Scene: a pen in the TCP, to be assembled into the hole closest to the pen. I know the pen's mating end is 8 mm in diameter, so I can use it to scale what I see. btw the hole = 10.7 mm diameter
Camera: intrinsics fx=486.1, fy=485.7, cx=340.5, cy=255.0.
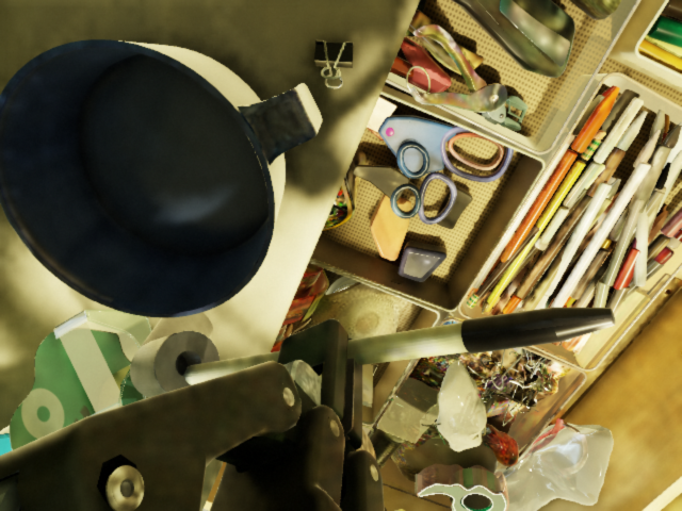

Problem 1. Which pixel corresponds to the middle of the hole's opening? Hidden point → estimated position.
(188, 363)
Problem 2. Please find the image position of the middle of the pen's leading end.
(192, 375)
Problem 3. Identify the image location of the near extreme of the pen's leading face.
(184, 376)
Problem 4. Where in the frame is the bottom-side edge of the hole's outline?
(189, 377)
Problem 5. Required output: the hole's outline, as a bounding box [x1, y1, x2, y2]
[175, 350, 201, 377]
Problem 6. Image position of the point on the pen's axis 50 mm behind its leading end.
(283, 362)
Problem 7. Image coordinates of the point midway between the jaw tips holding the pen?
(322, 346)
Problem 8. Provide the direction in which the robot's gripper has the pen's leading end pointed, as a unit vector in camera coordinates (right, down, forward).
[-0.80, 0.23, 0.56]
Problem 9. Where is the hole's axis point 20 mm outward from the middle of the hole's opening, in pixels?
(206, 360)
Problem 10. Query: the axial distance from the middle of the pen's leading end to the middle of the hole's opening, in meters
0.0035 m
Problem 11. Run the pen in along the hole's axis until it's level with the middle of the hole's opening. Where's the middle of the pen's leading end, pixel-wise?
(189, 375)
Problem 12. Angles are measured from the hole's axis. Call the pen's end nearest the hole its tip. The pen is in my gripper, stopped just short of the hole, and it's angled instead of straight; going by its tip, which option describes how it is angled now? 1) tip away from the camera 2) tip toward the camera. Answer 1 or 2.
2
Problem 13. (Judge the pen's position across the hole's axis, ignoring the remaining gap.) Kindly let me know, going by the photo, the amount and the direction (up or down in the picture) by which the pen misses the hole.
Down, 4.7 mm
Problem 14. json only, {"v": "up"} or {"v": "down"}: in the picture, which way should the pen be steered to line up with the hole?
{"v": "up"}
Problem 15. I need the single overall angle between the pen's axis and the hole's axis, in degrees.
18 deg
